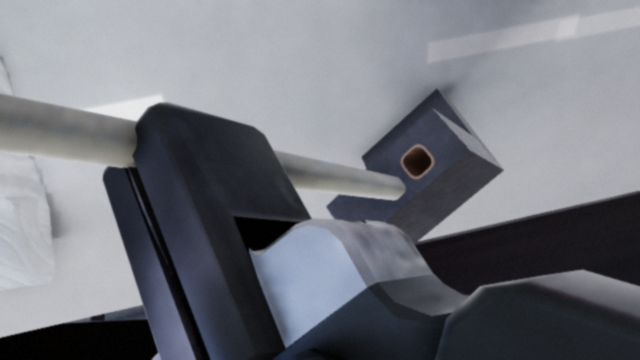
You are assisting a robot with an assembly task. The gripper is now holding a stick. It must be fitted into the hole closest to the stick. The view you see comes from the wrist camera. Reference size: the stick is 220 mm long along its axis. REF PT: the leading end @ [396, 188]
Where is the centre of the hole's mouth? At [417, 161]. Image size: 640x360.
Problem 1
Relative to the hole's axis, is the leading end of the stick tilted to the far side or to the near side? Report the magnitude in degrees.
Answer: 3 deg to the near side

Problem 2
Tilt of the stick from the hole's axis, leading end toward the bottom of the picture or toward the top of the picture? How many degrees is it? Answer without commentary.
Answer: 1 deg up

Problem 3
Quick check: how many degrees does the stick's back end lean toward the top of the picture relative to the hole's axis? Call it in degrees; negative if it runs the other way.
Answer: -1

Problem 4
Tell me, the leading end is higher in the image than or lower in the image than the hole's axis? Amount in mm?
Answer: 9.0 mm lower

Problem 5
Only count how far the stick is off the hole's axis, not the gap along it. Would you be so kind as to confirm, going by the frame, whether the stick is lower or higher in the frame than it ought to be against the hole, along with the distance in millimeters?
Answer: Lower, 9.0 mm

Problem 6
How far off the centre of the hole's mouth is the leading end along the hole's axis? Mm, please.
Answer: 9.6 mm

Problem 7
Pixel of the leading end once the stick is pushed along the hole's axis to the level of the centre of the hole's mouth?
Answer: [408, 191]
